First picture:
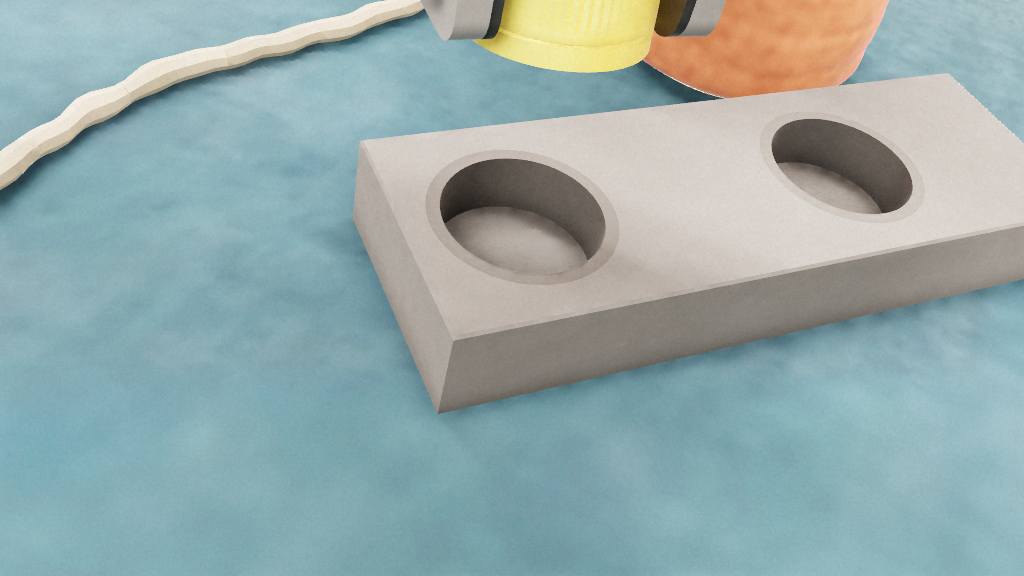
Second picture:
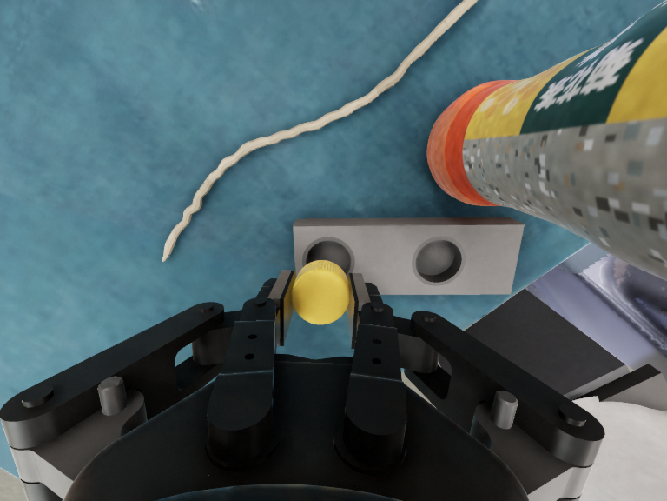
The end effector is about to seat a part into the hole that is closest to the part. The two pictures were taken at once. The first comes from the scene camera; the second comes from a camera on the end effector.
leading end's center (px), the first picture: (554, 30)
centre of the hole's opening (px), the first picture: (523, 213)
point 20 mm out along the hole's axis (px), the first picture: (546, 124)
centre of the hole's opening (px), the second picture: (328, 262)
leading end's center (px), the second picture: (321, 286)
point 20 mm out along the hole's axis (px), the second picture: (327, 274)
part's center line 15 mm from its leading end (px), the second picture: (320, 294)
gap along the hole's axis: 37.8 mm
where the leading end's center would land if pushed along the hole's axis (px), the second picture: (324, 261)
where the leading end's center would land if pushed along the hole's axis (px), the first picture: (510, 213)
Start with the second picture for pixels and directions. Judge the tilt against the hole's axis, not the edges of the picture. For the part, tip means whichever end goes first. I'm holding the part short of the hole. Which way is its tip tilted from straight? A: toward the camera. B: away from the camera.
B
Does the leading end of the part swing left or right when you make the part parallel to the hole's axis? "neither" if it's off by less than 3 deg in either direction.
neither
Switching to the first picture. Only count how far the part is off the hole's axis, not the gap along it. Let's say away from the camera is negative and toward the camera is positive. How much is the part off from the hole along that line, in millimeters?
+0.8 mm
